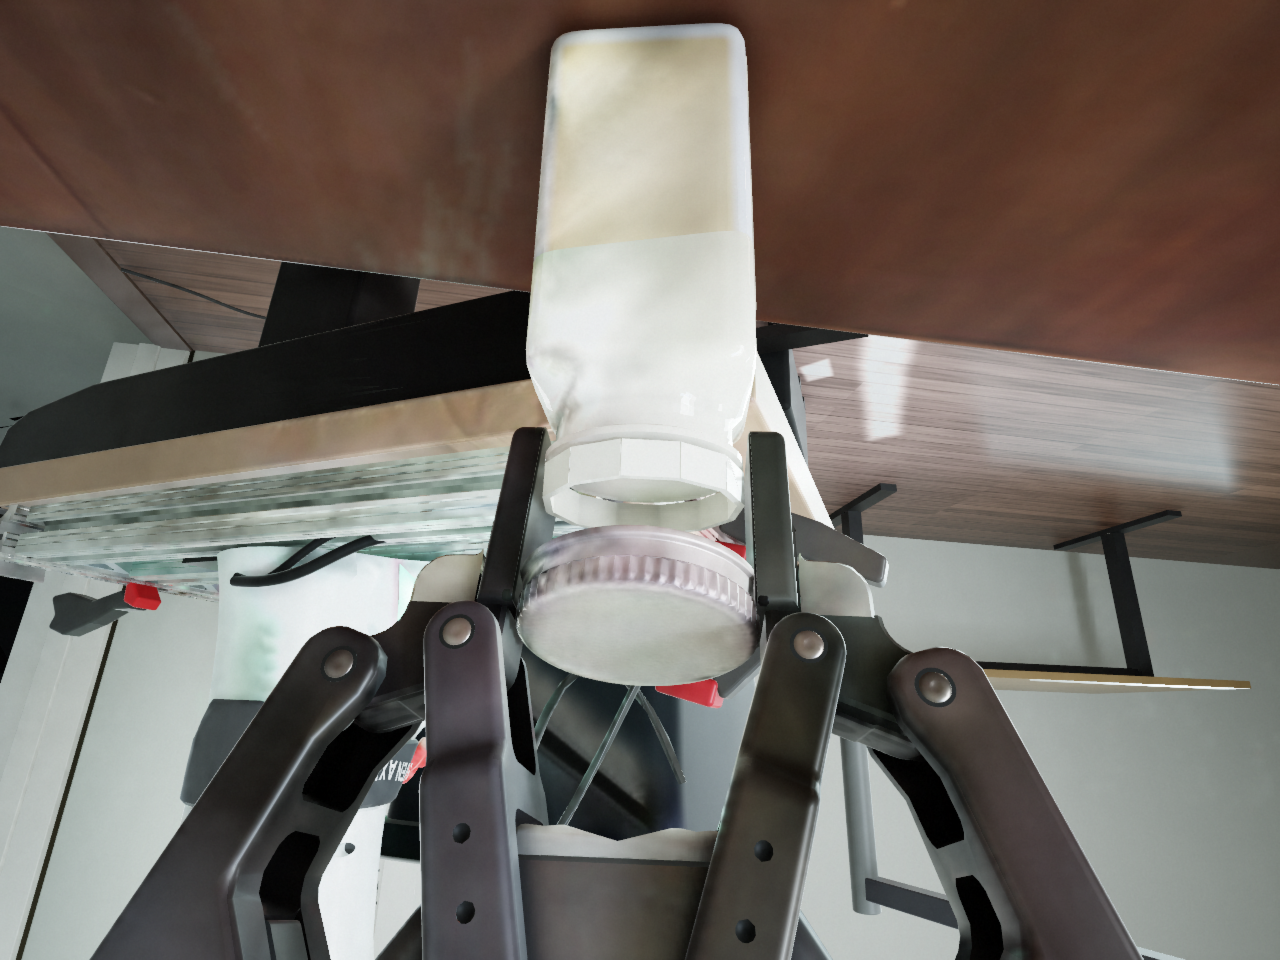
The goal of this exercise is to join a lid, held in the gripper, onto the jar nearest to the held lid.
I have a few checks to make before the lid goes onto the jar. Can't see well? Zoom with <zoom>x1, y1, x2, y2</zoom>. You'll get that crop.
<zoom>430, 390, 780, 740</zoom>
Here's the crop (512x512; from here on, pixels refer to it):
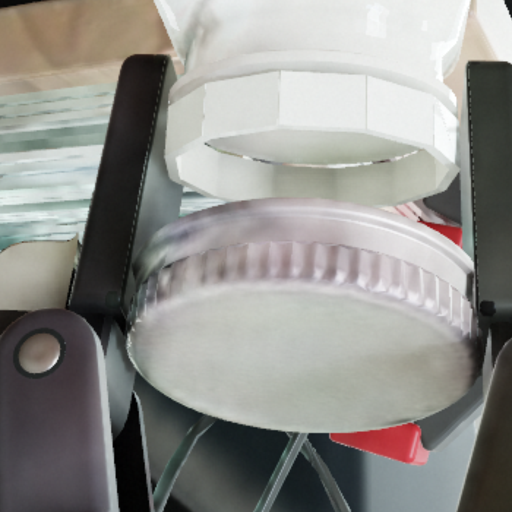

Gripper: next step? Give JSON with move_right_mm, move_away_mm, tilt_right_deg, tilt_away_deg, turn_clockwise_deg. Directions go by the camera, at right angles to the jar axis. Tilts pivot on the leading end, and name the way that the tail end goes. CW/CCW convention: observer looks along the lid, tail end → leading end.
{"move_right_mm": 0.1, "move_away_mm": -0.1, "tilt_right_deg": 1, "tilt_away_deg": 18, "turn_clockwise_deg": 0}

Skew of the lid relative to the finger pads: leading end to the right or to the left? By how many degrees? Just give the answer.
left, 1°

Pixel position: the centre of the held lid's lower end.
(306, 293)

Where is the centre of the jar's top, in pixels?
(311, 174)

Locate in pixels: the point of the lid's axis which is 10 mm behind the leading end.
(302, 367)

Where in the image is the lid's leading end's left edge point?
(130, 284)

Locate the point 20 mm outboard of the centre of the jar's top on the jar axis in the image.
(306, 329)

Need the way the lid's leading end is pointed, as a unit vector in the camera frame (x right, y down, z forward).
[0.05, -0.79, 0.61]

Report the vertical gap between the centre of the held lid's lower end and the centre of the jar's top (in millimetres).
15.5 mm

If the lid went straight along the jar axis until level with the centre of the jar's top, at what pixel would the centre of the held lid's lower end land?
(310, 175)

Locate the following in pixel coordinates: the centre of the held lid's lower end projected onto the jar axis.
(307, 293)
